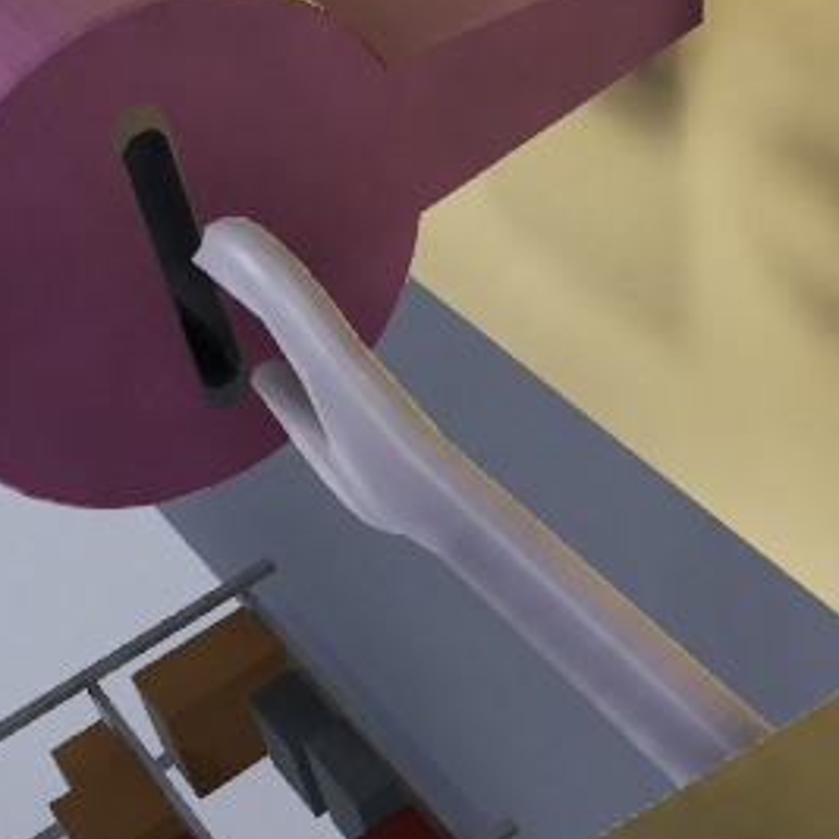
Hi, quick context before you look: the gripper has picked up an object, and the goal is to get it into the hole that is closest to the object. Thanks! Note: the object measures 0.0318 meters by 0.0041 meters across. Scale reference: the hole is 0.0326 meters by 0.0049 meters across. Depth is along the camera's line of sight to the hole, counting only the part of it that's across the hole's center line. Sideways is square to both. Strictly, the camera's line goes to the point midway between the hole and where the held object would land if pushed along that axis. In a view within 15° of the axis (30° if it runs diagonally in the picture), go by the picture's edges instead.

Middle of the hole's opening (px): [185, 265]
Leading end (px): [232, 304]
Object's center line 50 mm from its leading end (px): [524, 575]
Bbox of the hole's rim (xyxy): [124, 130, 240, 387]
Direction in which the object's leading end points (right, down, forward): [-0.49, -0.43, 0.76]
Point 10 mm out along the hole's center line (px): [233, 309]
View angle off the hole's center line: 39 deg
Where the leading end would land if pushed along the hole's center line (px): [162, 240]

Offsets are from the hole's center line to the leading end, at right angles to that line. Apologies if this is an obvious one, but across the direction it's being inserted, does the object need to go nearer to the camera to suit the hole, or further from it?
further

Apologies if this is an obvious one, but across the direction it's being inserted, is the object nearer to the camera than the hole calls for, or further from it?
nearer

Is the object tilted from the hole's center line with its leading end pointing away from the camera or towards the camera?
Away

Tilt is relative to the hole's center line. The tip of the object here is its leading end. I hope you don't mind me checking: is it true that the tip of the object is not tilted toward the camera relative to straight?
Yes

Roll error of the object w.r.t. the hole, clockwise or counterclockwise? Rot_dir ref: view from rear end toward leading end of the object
Counterclockwise

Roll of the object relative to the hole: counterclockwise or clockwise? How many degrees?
Counterclockwise, 4 deg
